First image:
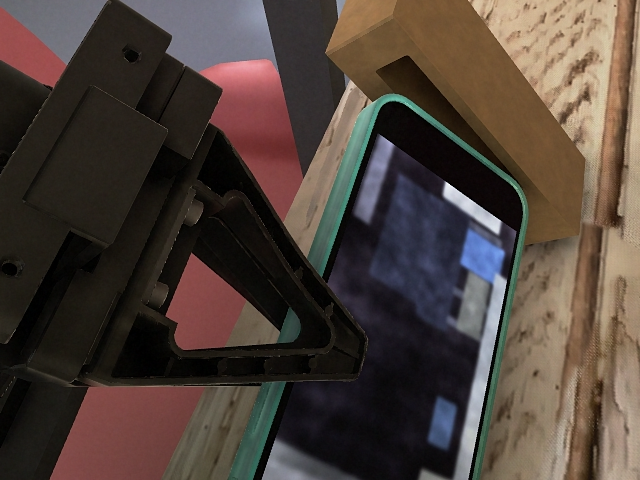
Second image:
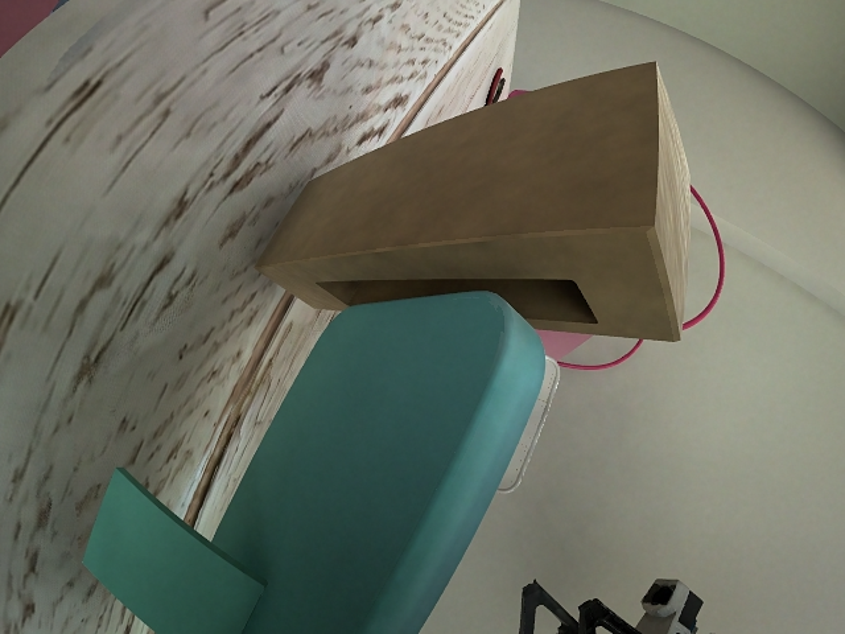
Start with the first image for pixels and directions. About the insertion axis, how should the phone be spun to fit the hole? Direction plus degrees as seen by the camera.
CW 11°

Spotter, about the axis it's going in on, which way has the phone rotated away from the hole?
Counterclockwise

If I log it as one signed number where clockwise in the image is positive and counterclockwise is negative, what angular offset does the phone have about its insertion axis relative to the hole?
-11°

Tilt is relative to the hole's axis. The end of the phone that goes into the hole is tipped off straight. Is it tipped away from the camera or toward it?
toward

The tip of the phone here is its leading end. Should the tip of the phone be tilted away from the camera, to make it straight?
Yes

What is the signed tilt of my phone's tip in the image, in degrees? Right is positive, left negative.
2°

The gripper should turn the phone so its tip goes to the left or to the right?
So the tip goes to the left.

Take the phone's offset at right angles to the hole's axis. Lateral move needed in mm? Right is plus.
1 mm

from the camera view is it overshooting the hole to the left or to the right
to the left

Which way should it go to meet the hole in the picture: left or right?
Right
